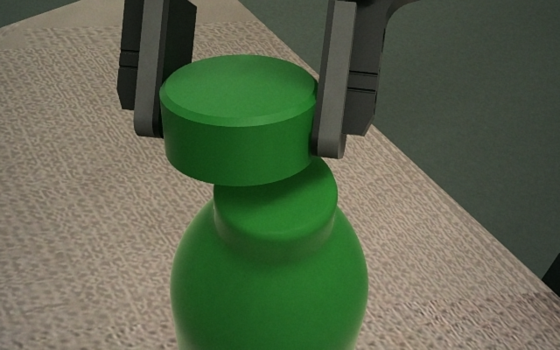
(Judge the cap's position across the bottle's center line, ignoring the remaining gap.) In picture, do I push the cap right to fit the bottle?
Yes
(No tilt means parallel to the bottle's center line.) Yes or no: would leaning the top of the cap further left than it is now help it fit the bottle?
no
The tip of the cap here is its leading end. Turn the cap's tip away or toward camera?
away
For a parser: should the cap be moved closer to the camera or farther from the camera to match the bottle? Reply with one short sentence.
It should be moved closer to the camera.
